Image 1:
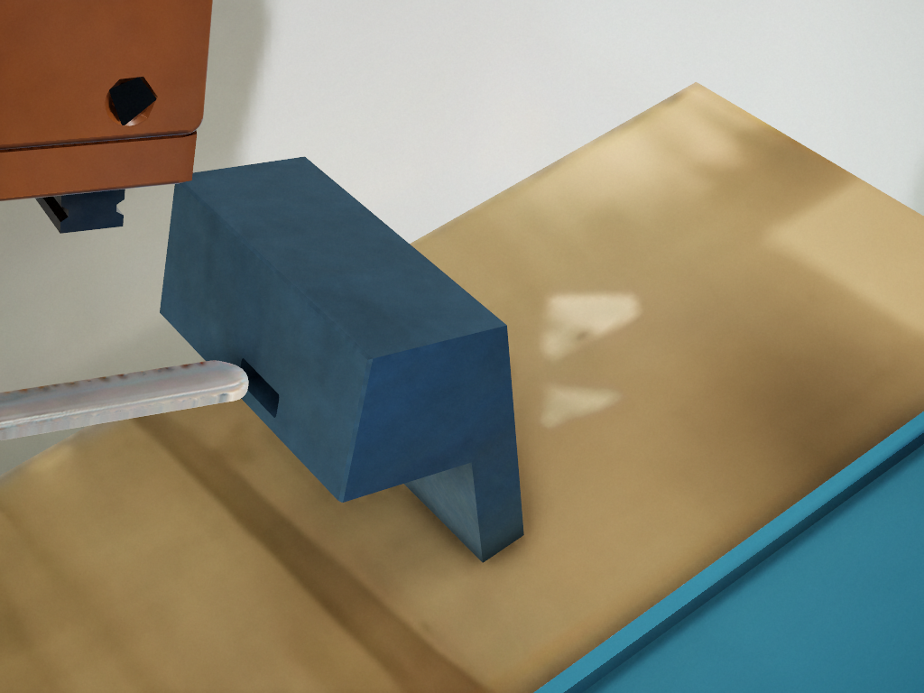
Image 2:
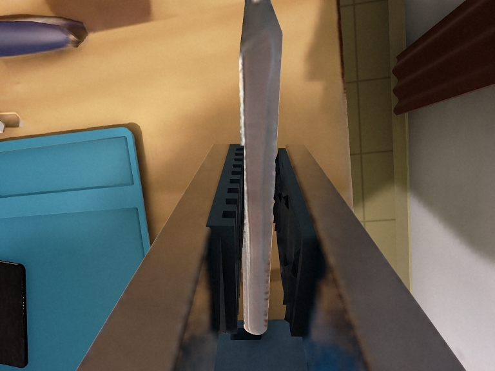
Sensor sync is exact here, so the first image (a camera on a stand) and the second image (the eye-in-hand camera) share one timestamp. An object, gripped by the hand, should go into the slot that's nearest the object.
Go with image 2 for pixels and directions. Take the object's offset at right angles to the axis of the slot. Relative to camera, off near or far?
Near
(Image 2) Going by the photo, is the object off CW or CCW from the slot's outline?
It's off 7.7° CW.
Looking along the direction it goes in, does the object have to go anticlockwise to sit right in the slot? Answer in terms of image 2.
Yes
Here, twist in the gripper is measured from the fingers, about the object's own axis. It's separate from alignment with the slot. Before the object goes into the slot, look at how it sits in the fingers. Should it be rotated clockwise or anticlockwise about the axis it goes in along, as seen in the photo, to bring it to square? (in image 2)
It should be rotated anticlockwise.
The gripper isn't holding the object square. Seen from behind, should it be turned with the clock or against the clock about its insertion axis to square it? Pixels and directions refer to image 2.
It should be turned against the clock.
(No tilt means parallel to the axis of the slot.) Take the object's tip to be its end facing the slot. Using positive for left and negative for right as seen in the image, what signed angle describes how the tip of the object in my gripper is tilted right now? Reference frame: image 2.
7.2°
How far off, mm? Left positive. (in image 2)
-4 mm
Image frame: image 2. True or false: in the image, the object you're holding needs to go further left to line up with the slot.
True
